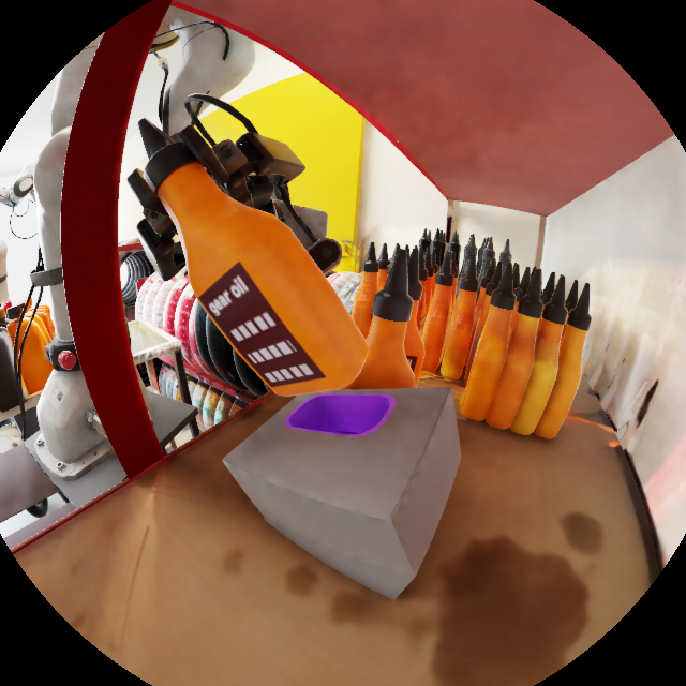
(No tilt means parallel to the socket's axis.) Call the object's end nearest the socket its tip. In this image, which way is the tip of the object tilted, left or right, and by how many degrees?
Right, 15 degrees
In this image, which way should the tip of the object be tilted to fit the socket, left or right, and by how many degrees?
Left, 15 degrees
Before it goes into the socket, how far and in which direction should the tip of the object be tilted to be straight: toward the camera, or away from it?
7° toward the camera
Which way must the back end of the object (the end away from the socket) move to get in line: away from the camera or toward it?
Away from the camera
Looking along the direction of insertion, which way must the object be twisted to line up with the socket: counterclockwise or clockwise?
clockwise
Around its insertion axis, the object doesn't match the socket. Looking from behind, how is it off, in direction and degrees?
Counter-clockwise by 3°
